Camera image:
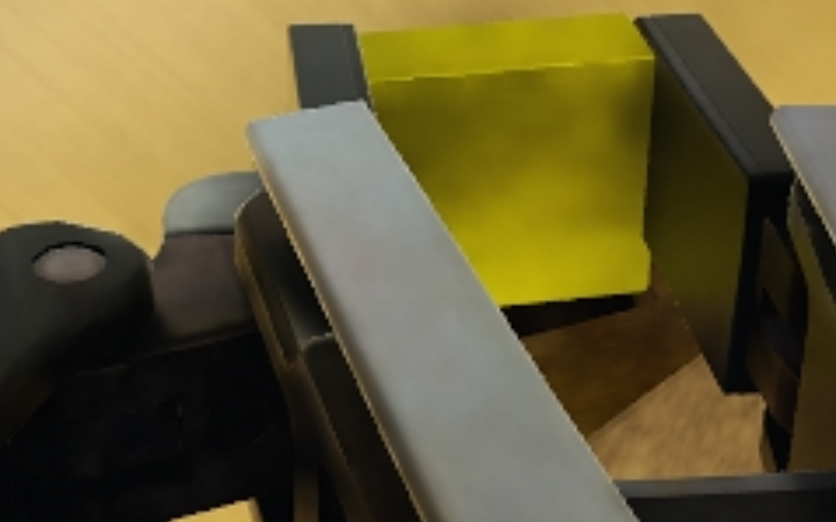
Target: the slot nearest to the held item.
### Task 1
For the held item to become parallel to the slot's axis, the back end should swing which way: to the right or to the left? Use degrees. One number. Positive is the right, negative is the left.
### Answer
-12
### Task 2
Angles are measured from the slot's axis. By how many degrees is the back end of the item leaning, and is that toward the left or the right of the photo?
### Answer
12°, toward the right.
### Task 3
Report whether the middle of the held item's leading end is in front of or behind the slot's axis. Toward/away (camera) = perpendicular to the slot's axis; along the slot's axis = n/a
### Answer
in front
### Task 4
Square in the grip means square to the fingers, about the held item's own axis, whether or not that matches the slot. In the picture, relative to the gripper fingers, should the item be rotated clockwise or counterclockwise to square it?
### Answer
It should be rotated clockwise.
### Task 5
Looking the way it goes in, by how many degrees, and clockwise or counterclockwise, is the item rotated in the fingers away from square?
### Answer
It's rotated 6° counterclockwise away from square.
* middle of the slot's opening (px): [499, 308]
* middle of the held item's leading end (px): [485, 278]
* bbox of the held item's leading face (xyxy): [327, 235, 651, 325]
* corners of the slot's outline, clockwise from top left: [347, 314], [623, 241], [661, 301], [366, 379]
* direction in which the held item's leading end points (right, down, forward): [0.02, 0.91, 0.40]
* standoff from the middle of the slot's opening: 9.0 mm
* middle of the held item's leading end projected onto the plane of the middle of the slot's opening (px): [500, 348]
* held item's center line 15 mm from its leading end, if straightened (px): [459, 154]
